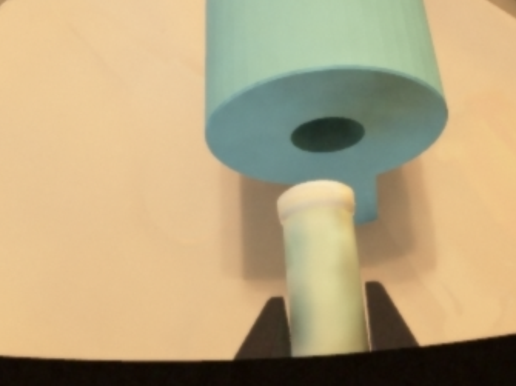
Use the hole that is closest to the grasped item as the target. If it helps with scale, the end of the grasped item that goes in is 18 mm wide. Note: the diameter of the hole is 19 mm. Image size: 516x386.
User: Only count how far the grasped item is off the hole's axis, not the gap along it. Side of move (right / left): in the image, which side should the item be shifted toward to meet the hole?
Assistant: Right
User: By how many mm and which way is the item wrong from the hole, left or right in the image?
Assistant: 5 mm left
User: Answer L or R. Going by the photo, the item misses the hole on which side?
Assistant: L
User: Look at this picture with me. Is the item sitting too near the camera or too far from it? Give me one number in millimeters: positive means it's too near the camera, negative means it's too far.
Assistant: +2 mm
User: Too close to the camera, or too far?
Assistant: Too close.
